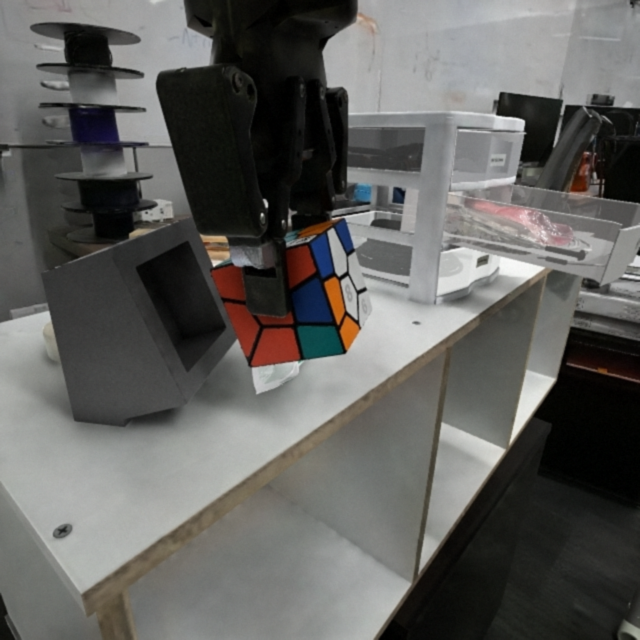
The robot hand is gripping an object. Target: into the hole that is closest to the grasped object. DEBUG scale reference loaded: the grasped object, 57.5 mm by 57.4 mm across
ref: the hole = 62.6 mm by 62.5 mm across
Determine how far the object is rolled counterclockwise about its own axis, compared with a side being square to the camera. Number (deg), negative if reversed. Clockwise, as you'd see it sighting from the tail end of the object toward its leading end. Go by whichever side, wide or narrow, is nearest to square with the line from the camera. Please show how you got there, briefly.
Across its leading end, its midline runs from x=235, y=253 to x=271, y=345
Square to the camera, that would run from x=242, y=251 to x=265, y=349
So it's rolled about 15° counterclockwise
Final answer: 15

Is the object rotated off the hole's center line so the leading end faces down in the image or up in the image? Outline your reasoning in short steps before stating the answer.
Leading end at x=254, y=301
50 mm back along its center line: x=332, y=283
If it were straight, that would be at x=336, y=277
The difference has a component of 4.3 px down in the image
At about 1.87 px/mm, that's 4.3 / 1.87 = 2.3 mm
Its tail end leans asin(2.3 / 50) = 3° that way, so its leading end points up in the image
Final answer: up

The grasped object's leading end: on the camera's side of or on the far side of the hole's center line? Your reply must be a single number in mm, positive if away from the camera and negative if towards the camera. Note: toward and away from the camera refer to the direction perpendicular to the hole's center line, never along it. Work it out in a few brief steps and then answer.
Leading end at x=254, y=301, hole at x=187, y=302
Gap along the axis ≈ 39.4 mm
Pushed straight in, it lands at x=195, y=318
Its miss has a component of 2.2 px away from the camera
Scale that way ≈ 0.88 px/mm
Offset = 2.2 / 0.88 = 2.5 mm
Final answer: 2.5

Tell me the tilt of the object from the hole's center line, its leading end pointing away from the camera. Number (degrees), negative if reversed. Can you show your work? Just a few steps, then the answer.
If it were straight, the object would be seen about 67° from end-on
It's seen about 57° from end-on
Its tail end leans 67 - 57 = 10° towards the camera, so its leading end points away from the camera
Final answer: 10

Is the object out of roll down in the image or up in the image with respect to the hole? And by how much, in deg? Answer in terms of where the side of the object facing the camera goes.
up, 1 degree
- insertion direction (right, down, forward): [-0.93, 0.25, 0.26]
